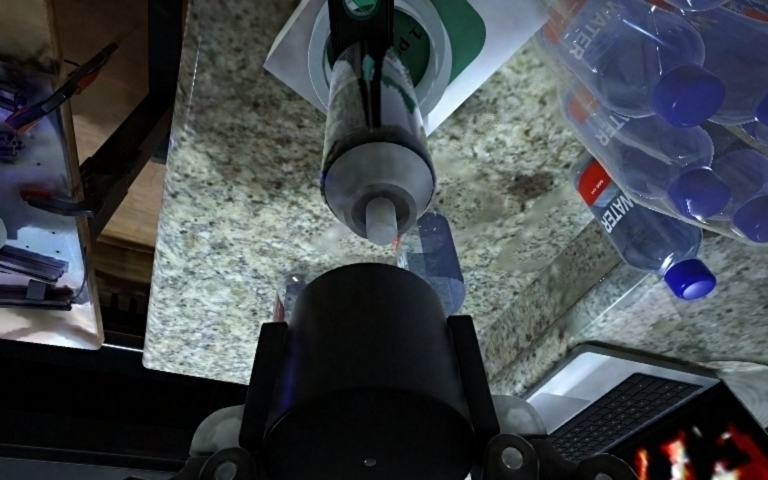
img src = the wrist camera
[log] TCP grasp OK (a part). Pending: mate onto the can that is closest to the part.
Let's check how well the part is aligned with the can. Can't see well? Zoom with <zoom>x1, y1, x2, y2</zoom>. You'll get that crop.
<zoom>200, 160, 520, 480</zoom>
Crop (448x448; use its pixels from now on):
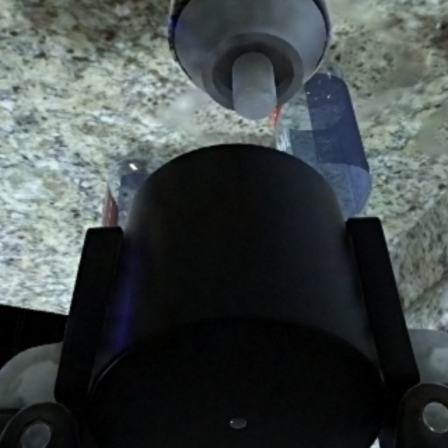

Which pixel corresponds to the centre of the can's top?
(255, 106)

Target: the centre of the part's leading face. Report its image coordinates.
(235, 233)

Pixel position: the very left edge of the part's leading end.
(127, 238)

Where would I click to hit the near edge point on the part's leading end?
(229, 142)

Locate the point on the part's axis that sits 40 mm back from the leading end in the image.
(237, 383)

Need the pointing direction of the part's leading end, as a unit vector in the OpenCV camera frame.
[-0.04, -0.50, 0.86]

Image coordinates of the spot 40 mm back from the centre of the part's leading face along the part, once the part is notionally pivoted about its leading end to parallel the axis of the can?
(241, 406)

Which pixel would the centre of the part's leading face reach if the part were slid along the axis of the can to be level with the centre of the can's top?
(232, 128)

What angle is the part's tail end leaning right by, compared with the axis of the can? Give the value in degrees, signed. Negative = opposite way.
0

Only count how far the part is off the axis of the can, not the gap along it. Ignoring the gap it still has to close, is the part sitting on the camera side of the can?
No

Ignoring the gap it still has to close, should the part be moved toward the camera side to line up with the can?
Yes

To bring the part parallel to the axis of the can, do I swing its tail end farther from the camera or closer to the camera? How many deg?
Farther, 11°

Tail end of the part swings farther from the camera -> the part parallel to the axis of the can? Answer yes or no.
Yes
